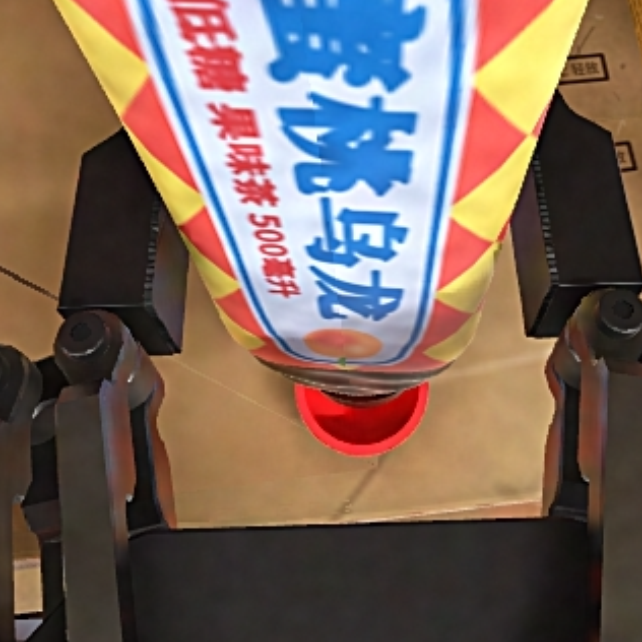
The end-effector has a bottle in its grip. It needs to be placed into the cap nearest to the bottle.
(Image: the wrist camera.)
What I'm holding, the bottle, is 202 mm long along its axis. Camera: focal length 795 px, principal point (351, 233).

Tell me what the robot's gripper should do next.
Swing the bottle's top 9 degrees down in the image, pivoting on its leading end. Move the bottle 8.7 mm down in the image. Then push it straight in.
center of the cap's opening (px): (361, 385)
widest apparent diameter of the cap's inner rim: 117 px
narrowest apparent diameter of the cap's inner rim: 114 px
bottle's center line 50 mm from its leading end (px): (357, 278)
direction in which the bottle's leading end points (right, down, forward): [0.03, 0.47, 0.88]

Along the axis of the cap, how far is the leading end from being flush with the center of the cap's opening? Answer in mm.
Hard to tell when looking along the axis: about 0 to 23 mm. A look from the side would help.
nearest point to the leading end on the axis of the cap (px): (361, 380)
